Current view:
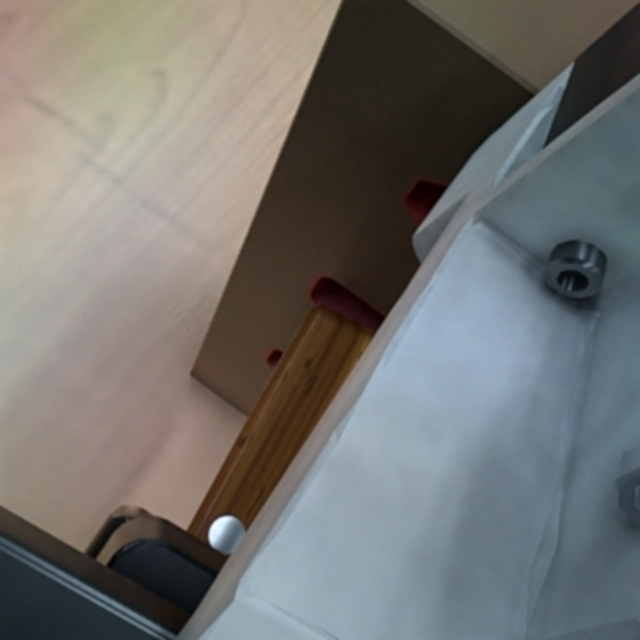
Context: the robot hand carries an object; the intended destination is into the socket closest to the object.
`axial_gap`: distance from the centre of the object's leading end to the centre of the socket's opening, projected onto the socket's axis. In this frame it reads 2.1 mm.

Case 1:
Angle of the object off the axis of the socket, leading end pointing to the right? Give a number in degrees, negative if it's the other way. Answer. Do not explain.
-6
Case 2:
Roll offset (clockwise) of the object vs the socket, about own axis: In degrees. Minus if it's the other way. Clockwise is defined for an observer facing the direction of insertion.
-7
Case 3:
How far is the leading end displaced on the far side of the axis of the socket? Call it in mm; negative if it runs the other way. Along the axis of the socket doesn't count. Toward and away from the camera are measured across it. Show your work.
Leading end at (349, 319), socket at (354, 314)
Gap along the axis ≈ 2.1 mm
Pushed straight in, it lands at (353, 313)
Its miss has a component of 0.7 px nearer to the camera
Scale that way ≈ 2.2 px/mm
Offset = 0.7 / 2.2 = 0.3 mm
=> -0.3
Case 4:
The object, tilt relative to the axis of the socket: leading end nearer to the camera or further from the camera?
nearer
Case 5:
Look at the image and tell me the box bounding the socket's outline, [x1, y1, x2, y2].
[306, 271, 405, 354]
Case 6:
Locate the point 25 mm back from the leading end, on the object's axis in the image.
(298, 410)
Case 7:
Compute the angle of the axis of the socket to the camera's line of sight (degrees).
59
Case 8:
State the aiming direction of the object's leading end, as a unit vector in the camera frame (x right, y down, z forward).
[0.46, -0.80, 0.38]
